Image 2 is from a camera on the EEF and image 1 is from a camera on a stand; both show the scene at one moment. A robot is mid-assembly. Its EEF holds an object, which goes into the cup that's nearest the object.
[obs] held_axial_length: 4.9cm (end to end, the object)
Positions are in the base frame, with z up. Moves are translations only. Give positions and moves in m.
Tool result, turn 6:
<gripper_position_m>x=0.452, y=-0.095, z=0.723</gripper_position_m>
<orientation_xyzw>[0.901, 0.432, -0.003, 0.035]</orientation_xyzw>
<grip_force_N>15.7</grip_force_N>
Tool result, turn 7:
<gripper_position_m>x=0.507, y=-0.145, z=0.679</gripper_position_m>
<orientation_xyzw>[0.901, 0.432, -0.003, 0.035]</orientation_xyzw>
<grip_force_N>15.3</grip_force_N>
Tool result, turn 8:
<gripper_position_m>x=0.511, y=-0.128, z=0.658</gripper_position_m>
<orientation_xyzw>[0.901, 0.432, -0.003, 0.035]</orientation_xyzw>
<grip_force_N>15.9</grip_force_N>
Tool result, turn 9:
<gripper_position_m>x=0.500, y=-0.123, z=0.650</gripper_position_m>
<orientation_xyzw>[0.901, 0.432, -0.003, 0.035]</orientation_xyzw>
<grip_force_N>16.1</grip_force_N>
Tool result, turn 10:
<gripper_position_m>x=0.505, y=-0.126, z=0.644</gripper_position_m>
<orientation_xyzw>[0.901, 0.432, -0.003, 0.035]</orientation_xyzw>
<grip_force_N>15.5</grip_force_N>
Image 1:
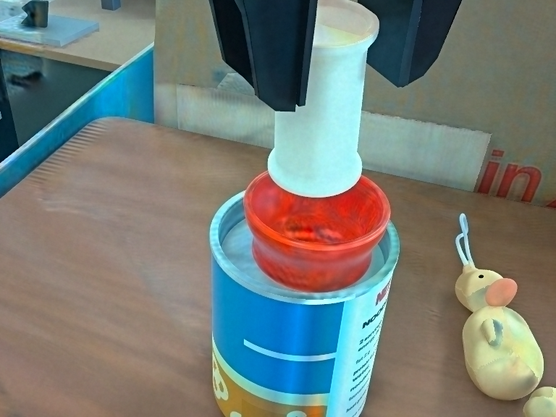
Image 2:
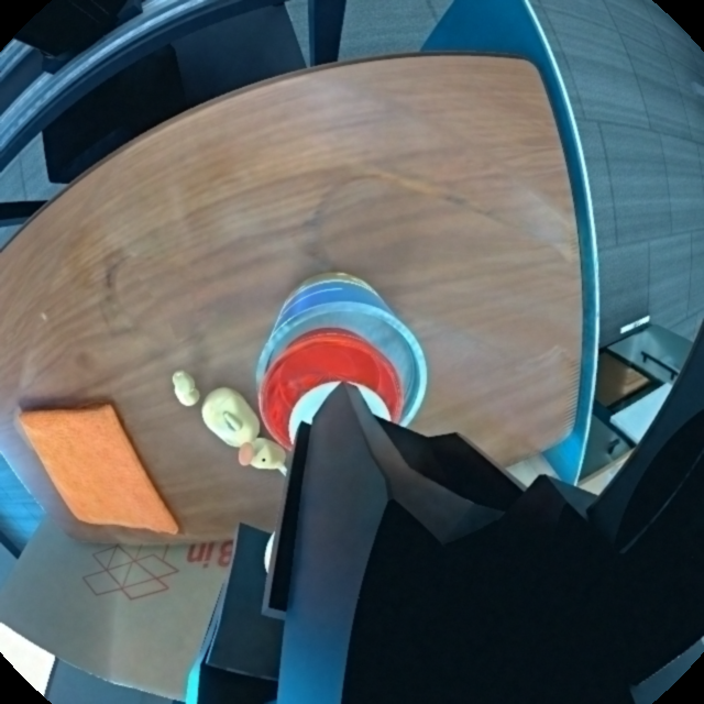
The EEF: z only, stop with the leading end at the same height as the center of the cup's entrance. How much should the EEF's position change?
x=0.000, y=0.000, z=-0.012

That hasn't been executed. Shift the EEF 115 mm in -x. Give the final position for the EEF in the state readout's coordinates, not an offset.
x=0.390, y=-0.126, z=0.644

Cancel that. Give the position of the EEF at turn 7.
x=0.507, y=-0.145, z=0.679
